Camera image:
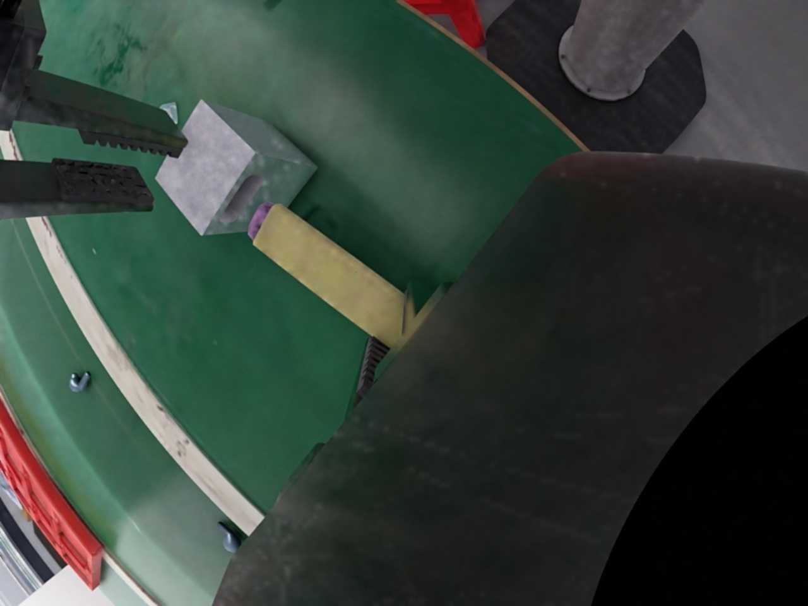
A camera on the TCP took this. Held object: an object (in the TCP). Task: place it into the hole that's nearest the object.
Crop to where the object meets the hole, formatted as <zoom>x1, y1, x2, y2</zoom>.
<zoom>170, 170, 390, 390</zoom>
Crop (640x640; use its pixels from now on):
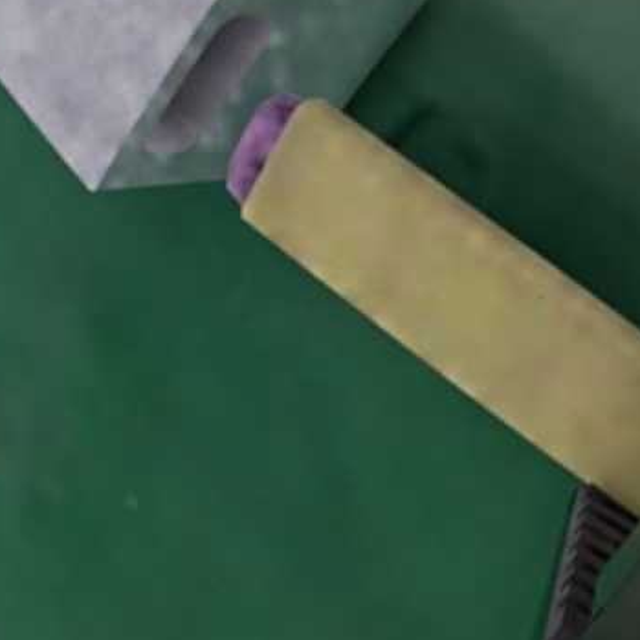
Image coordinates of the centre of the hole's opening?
(209, 85)
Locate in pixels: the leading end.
(251, 135)
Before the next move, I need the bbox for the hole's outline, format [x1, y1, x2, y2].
[146, 15, 274, 153]
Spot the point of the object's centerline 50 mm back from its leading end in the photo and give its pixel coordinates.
(536, 350)
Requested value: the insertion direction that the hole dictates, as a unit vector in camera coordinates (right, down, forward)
[-0.71, -0.70, 0.03]
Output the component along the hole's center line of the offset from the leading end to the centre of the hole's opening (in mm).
11 mm
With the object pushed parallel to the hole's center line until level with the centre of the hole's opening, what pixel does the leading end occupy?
(203, 83)
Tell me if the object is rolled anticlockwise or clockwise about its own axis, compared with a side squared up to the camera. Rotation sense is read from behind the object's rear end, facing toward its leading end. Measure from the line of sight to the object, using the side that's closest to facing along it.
Anticlockwise
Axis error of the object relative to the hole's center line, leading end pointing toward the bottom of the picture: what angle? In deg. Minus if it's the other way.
8
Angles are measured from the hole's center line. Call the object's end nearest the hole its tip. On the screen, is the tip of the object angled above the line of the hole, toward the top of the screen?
No
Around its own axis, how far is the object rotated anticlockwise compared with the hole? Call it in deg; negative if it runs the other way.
0
